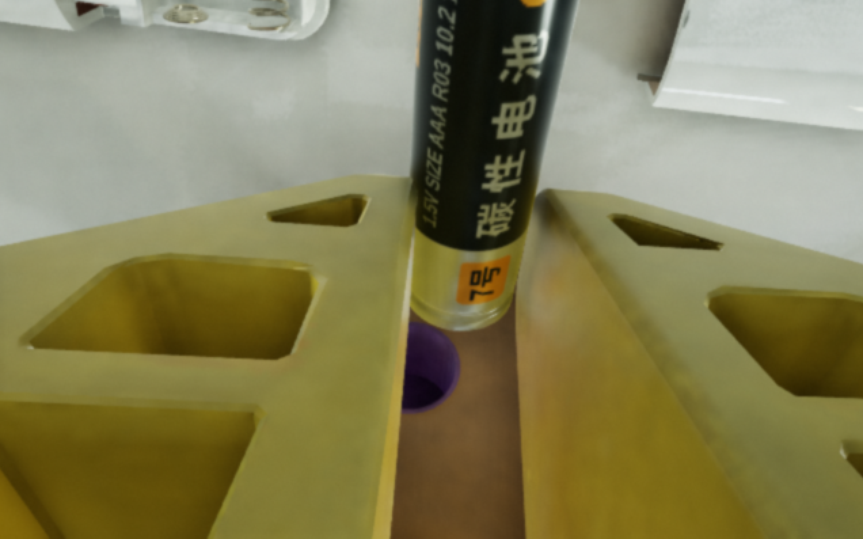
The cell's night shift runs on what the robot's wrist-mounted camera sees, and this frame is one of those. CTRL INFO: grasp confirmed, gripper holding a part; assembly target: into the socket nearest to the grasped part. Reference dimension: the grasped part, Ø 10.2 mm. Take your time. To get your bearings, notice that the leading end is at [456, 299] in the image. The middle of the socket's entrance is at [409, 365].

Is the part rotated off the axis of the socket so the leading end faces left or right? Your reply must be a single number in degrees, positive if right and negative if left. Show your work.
Leading end at [456, 299]
20 mm back along its center line: [481, 120]
If it were straight, that would be at [474, 147]
The difference has a component of 6.4 px right
At about 13.79 px/mm, that's 6.4 / 13.79 = 0.5 mm
Its back end leans asin(0.5 / 20) = 1° that way, so its leading end points left
Answer: -1

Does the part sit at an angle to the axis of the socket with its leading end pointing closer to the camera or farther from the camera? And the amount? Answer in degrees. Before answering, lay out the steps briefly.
Leading end at [456, 299]
20 mm back along its center line: [481, 120]
If it were straight, that would be at [474, 147]
The difference has a component of 29.9 px farther from the camera
At about 9.67 px/mm, that's 29.9 / 9.67 = 3.1 mm
Its back end leans asin(3.1 / 20) = 9° that way, so its leading end points closer to the camera
Answer: 9° closer

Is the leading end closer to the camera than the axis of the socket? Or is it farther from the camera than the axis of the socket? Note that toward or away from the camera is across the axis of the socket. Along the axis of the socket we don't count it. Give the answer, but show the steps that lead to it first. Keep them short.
Leading end at [456, 299], socket at [409, 365]
Gap along the axis ≈ 25.8 mm
Pushed straight in, it lands at [443, 410]
Its miss has a component of 42.9 px closer to the camera
Scale that way ≈ 7.16 px/mm
Offset = 42.9 / 7.16 = 6.0 mm
Answer: Closer
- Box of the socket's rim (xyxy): [362, 325, 455, 409]
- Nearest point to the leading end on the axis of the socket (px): [411, 246]
